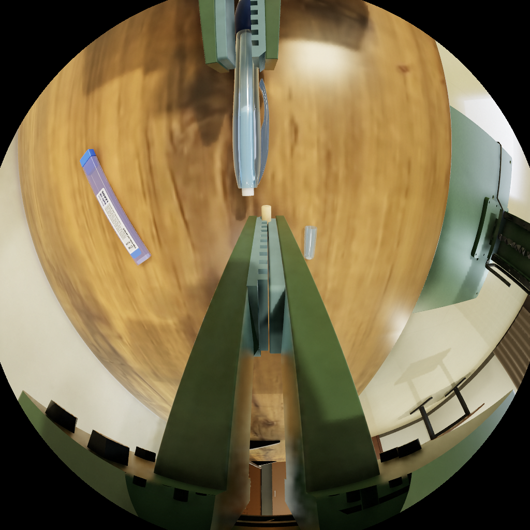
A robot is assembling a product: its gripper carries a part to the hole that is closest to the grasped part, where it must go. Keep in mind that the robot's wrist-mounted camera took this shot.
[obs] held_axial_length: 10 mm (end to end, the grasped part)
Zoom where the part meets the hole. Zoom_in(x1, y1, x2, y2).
zoom_in(240, 160, 340, 260)
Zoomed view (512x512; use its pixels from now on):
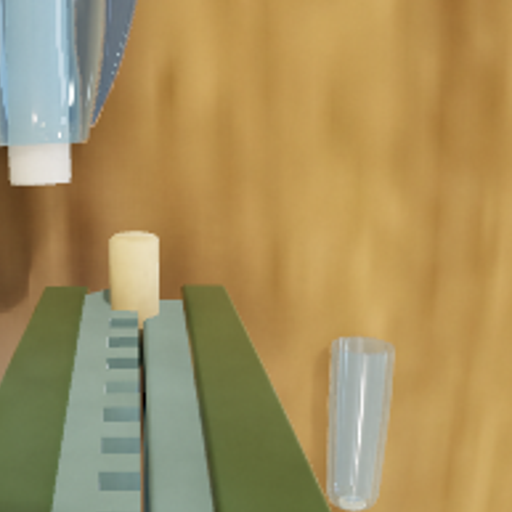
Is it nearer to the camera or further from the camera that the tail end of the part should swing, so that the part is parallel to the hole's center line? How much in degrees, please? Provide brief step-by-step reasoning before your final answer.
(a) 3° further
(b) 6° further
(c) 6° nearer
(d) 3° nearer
Leading end at [133, 235]
10 mm back along its center line: [135, 365]
If it were straight, that would be at [136, 369]
The difference has a component of 3.3 px further from the camera
At about 3.06 px/mm, that's 3.3 / 3.06 = 1.1 mm
Its tail end leans asin(1.1 / 10) = 6° that way, so its leading end points nearer to the camera
Answer: c
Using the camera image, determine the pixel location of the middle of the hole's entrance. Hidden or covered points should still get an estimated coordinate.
[40, 182]
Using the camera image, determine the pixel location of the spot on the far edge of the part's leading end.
[132, 231]
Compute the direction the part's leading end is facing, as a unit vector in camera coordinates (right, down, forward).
[-0.02, -0.87, -0.48]
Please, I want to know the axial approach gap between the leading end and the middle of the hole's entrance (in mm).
4.1
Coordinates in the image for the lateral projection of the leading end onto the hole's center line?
[42, 238]
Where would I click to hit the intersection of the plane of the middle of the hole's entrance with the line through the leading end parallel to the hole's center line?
[132, 180]
